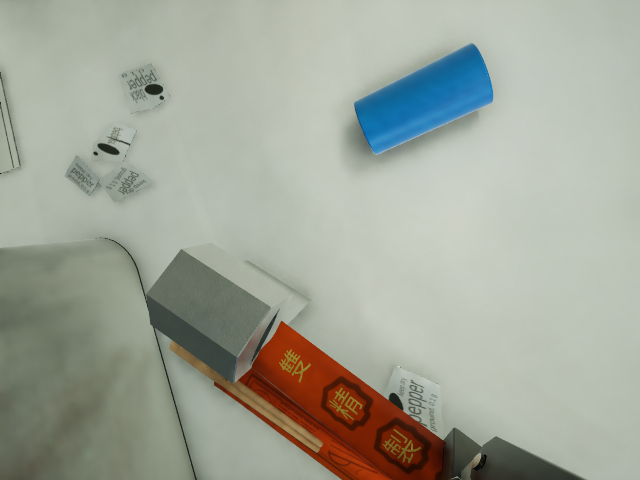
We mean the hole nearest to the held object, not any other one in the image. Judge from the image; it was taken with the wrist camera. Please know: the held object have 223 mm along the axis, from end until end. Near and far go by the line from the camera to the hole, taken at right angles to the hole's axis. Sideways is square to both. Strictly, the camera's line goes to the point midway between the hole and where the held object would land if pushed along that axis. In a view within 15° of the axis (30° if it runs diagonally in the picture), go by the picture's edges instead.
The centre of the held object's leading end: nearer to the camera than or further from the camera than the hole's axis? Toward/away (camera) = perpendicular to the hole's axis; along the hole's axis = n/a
nearer

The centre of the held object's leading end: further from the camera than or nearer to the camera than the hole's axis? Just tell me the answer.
nearer

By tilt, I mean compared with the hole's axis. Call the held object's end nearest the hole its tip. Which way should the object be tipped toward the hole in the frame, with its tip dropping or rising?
dropping
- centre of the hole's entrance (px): (264, 337)
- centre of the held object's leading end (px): (264, 343)
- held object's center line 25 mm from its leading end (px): (310, 379)
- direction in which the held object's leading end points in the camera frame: [-0.81, -0.54, 0.23]
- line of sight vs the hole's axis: 78°
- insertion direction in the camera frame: [-0.84, -0.49, 0.22]
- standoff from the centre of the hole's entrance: 3 mm
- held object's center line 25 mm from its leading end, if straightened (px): (312, 375)
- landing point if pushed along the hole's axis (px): (259, 340)
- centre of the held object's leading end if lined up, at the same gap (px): (269, 340)
